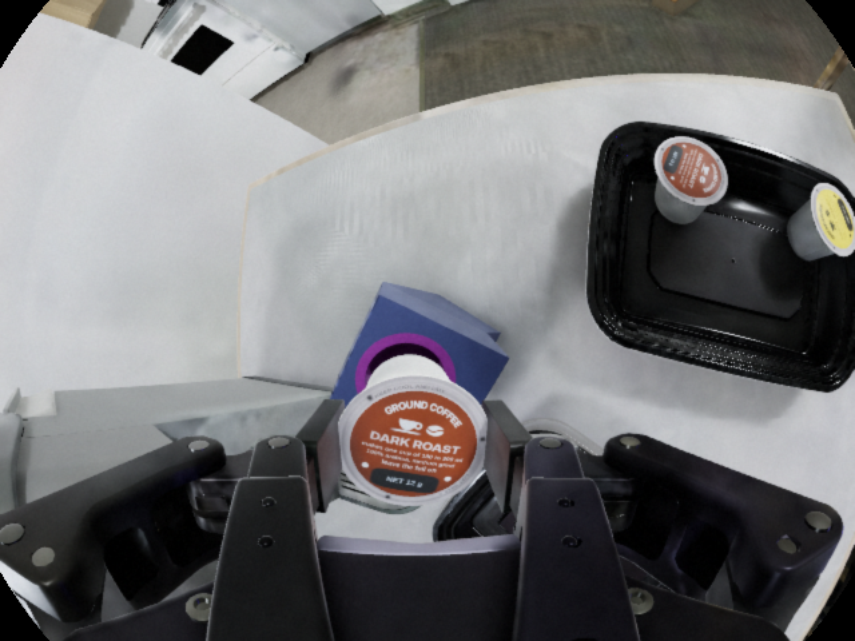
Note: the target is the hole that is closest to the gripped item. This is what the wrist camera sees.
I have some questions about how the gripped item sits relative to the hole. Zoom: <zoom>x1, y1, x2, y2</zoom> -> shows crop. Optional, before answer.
<zoom>250, 250, 510, 510</zoom>
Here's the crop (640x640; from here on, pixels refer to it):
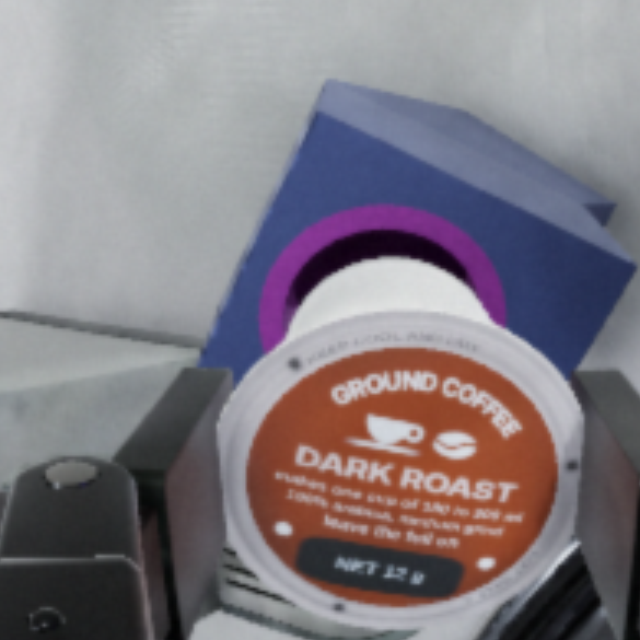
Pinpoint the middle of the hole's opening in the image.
[383, 324]
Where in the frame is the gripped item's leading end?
[390, 354]
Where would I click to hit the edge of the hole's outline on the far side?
[390, 410]
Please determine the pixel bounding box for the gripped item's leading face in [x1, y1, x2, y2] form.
[287, 256, 493, 443]
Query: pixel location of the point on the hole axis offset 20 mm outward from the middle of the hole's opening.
[386, 367]
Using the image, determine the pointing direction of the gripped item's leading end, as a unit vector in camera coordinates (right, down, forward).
[-0.09, -0.19, 0.98]
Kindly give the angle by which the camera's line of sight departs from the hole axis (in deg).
24 degrees
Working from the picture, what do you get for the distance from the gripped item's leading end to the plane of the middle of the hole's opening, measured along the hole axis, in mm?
27.1 mm
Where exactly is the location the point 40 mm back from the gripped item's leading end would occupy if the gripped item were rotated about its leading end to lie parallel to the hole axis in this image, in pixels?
[403, 482]
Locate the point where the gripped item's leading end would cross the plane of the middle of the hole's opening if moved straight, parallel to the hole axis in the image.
[385, 297]
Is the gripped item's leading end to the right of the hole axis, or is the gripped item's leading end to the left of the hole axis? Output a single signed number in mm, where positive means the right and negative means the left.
1.0
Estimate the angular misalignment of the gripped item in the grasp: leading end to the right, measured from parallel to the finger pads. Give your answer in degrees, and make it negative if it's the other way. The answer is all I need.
-2
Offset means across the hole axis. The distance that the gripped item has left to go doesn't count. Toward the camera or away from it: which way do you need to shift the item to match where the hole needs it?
Away
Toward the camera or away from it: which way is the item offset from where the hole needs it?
Toward
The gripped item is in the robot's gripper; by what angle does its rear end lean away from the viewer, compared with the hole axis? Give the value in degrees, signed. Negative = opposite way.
-3
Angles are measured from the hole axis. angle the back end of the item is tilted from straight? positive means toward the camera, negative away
+3°
